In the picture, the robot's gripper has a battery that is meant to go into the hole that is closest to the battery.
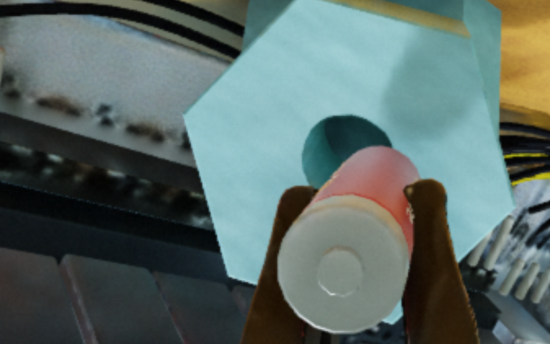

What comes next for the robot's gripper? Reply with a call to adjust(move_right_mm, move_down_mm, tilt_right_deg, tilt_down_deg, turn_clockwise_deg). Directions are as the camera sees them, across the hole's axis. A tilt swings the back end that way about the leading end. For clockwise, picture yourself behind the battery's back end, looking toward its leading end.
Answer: adjust(-6.0, -3.4, 1, 5, 0)
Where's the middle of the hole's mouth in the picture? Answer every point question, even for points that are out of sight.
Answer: (347, 160)
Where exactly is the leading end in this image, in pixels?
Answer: (379, 188)
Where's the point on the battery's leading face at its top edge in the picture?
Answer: (380, 144)
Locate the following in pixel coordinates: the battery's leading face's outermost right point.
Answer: (422, 189)
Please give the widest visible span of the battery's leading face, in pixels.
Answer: 86 px
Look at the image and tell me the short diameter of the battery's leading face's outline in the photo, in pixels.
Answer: 84 px
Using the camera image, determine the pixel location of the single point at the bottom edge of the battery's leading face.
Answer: (379, 231)
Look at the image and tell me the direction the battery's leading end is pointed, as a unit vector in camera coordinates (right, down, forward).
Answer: [0.10, 0.02, 0.99]
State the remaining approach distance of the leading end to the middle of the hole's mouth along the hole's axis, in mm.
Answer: Hard to tell when looking along the axis: probably 0 to 10 mm. A side view would settle it.
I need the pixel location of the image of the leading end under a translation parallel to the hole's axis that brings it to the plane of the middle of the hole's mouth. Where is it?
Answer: (381, 179)
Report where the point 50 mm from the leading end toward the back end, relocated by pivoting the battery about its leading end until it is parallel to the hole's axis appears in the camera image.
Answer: (350, 306)
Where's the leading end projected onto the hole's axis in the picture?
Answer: (343, 167)
